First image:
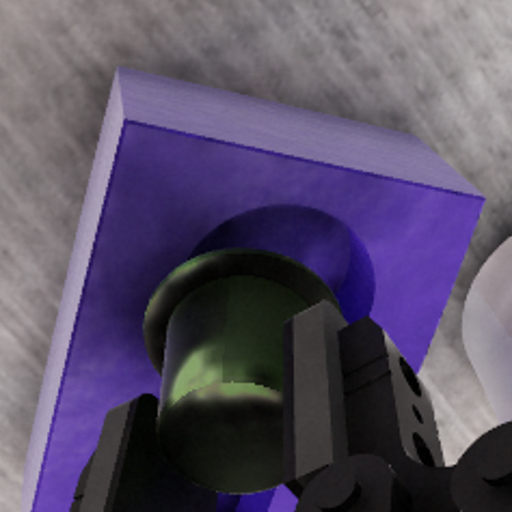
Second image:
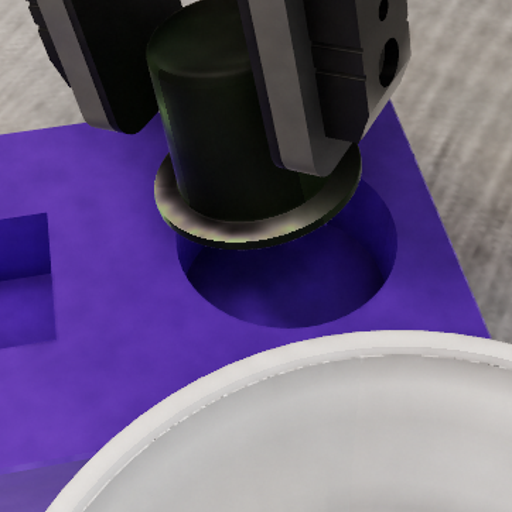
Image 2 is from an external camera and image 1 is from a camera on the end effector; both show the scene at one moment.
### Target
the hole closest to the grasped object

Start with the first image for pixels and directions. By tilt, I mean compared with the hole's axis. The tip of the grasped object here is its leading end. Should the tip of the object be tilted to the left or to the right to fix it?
The tip should be tilted to the left.
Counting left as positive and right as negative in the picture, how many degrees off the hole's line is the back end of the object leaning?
13°
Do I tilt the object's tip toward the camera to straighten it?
No.
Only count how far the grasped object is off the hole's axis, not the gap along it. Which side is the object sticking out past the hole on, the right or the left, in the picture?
left
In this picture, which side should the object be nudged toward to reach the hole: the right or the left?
It should be nudged toward the right.
